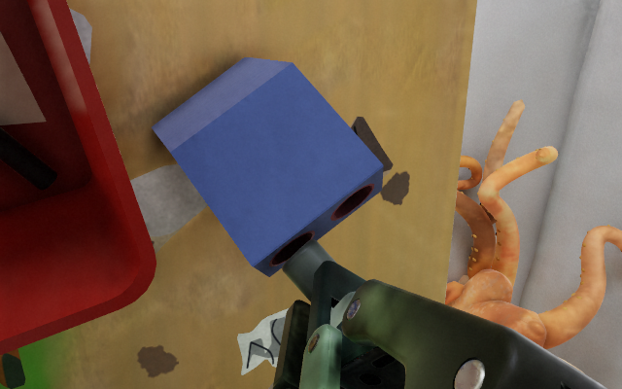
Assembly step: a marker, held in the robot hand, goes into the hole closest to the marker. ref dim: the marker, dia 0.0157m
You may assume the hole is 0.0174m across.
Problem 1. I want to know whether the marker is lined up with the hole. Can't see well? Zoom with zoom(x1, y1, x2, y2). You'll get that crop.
zoom(240, 200, 340, 300)
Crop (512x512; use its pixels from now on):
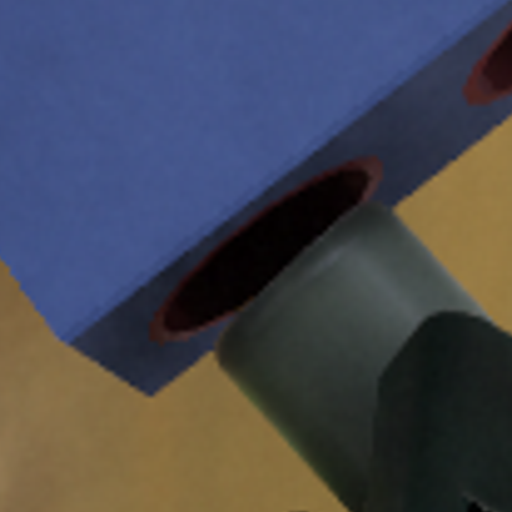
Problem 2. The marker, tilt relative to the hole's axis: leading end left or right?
left
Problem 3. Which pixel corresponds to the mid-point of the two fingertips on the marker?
(470, 507)
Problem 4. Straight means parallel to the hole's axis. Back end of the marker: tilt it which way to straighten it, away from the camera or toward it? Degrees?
Toward the camera, 12°
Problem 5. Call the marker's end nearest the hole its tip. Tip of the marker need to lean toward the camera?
No
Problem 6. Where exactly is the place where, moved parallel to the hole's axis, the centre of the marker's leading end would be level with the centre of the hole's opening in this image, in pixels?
(272, 247)
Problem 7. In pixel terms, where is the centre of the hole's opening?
(267, 251)
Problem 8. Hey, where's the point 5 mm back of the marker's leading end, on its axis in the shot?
(337, 323)
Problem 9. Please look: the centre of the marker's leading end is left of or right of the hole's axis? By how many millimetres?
0 mm
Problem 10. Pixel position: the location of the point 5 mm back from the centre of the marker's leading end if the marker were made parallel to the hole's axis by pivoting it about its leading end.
(331, 326)
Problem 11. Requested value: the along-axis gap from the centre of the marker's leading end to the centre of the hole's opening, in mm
2
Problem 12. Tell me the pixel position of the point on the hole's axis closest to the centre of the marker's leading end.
(283, 272)
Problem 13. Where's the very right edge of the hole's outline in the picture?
(370, 172)
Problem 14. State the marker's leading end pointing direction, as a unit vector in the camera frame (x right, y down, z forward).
[-0.68, -0.73, 0.09]
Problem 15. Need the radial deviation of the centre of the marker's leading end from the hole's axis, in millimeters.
0
